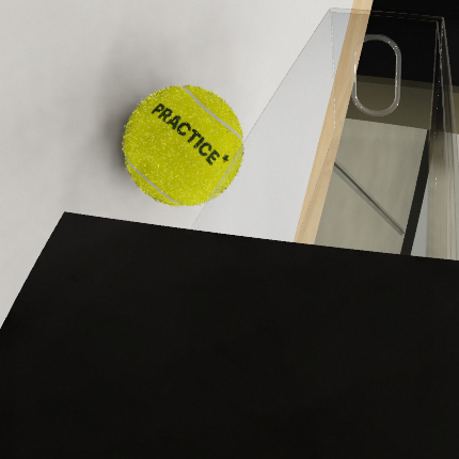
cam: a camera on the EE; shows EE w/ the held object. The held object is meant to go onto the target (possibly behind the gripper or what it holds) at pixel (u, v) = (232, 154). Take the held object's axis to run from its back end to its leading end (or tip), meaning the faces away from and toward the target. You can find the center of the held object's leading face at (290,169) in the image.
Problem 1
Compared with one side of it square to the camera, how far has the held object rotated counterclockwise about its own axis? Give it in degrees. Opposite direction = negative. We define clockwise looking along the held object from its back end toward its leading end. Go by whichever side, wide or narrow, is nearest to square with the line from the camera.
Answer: 33
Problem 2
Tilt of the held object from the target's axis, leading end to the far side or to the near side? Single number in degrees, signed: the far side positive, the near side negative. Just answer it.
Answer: -13
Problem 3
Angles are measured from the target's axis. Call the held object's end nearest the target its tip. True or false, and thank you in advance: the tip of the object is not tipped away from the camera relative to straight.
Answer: True
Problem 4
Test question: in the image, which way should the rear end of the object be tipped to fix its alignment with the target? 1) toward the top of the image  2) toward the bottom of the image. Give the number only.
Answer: 2
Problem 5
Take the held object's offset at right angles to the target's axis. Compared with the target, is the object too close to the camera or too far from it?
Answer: Too far
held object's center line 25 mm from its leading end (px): (341,173)
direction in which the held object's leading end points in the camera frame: [-0.97, -0.09, 0.23]
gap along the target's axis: 33.0 mm
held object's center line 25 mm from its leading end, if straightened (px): (337,178)
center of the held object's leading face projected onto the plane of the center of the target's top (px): (233,159)
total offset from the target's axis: 3.3 mm
